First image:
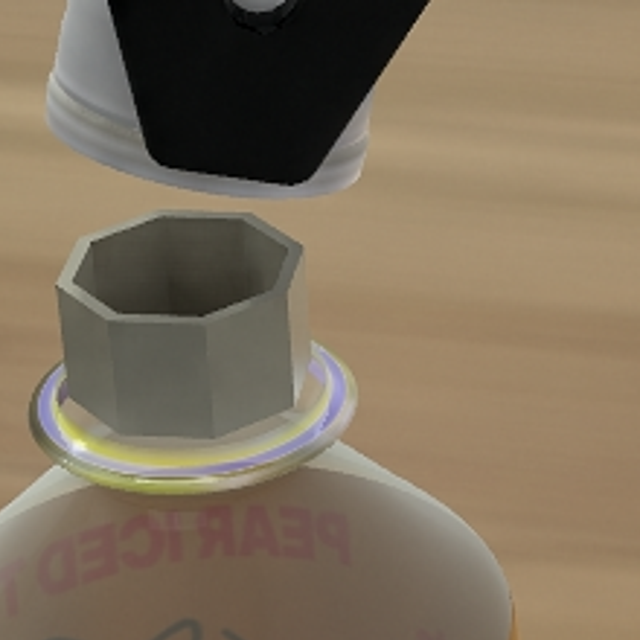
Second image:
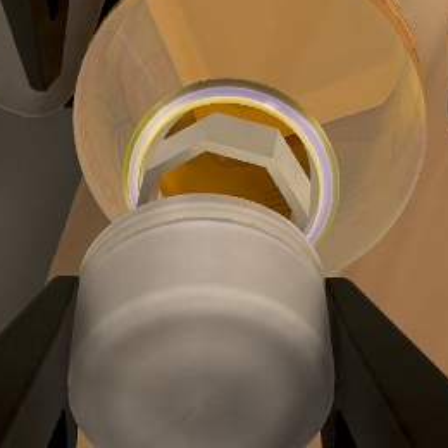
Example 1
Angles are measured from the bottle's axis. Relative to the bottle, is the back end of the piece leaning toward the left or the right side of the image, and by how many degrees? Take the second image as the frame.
Toward the right side, 11 degrees

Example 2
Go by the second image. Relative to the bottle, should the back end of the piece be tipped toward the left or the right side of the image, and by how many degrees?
Toward the left side, 11 degrees

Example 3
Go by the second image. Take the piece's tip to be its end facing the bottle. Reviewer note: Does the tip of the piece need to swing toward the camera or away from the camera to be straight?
The tip needs to swing 12° away from the camera.

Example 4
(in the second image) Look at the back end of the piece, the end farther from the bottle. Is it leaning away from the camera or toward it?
Away

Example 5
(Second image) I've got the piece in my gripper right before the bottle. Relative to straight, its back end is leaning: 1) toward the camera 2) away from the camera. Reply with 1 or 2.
2

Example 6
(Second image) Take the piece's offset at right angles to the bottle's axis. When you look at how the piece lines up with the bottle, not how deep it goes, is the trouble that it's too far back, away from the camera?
Yes

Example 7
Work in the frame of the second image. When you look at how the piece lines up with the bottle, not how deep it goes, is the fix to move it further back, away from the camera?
No

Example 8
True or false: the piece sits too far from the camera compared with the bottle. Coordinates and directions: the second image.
True
